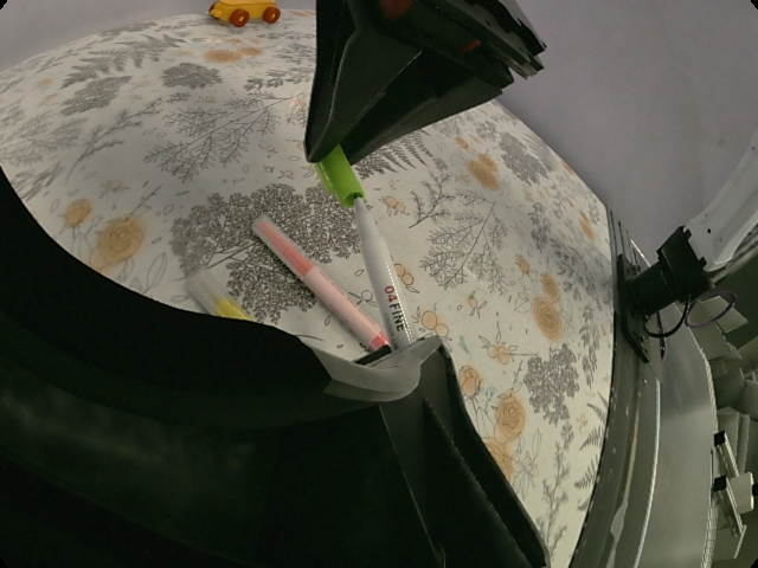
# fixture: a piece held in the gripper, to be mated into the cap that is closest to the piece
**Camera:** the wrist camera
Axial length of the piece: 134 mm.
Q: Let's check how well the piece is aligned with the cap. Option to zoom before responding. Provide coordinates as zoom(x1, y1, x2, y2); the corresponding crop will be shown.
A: zoom(310, 140, 430, 260)
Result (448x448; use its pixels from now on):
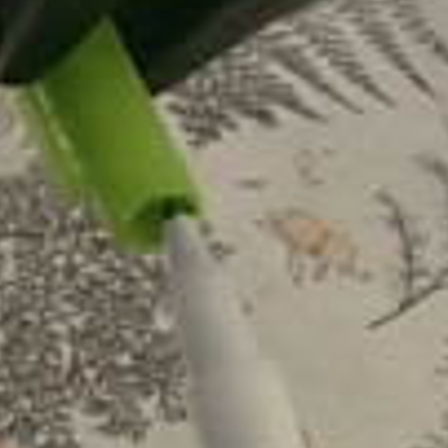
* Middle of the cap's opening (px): (160, 222)
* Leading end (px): (170, 198)
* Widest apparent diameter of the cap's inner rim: 74 px
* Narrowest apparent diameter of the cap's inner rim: 41 px
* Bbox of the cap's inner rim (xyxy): [125, 197, 194, 246]
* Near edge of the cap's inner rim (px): (150, 203)
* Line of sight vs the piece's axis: 57.0°
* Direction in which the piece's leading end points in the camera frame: [-0.29, -0.91, 0.28]
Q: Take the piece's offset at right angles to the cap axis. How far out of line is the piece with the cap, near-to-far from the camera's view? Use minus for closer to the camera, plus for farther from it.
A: -4.1 mm
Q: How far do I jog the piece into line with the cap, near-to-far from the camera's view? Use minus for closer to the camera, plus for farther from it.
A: +4.1 mm
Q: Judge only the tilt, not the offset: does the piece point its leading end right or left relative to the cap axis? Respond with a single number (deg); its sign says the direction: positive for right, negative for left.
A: 7.3
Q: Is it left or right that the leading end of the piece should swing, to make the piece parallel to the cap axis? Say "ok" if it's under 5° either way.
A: Left
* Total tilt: 7.6°
